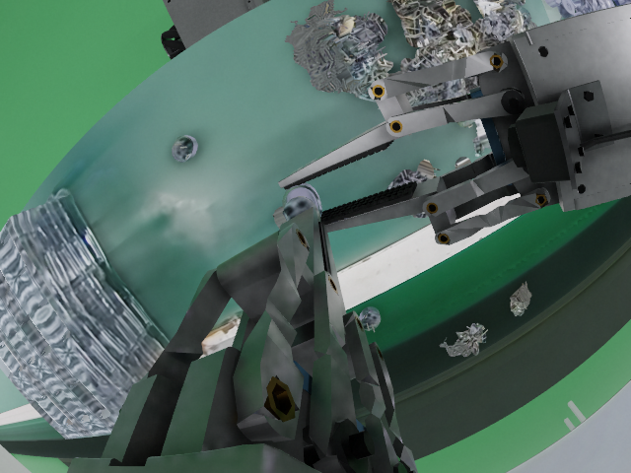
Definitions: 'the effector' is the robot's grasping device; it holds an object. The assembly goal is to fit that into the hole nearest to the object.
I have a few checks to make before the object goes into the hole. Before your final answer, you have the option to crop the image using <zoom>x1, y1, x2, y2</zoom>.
<zoom>250, 170, 350, 270</zoom>
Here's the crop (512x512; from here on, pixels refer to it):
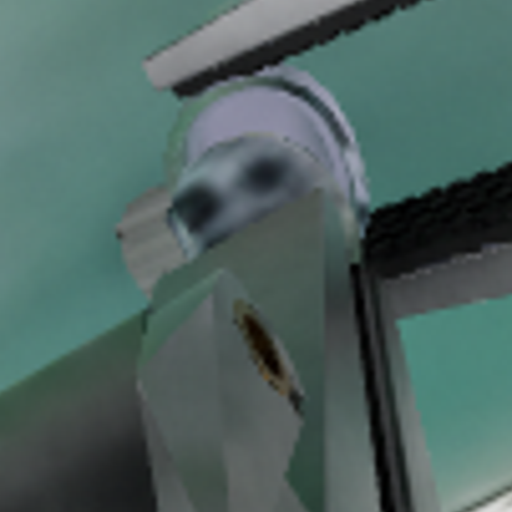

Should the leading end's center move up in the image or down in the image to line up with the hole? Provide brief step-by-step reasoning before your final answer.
Leading end at (267, 229), hole at (267, 187)
Gap along the axis ≈ 6.8 mm
Pushed straight in, it lands at (268, 215)
Its miss has a component of 28.6 px down in the image
Scale that way ≈ 8.11 px/mm
Offset = 28.6 / 8.11 = 3.5 mm
Final answer: Up

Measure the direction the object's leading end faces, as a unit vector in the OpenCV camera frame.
[-0.03, -0.42, 0.91]

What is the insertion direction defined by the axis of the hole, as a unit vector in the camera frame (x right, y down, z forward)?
[-0.03, -0.31, 0.95]

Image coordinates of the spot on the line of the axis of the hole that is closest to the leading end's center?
(267, 199)
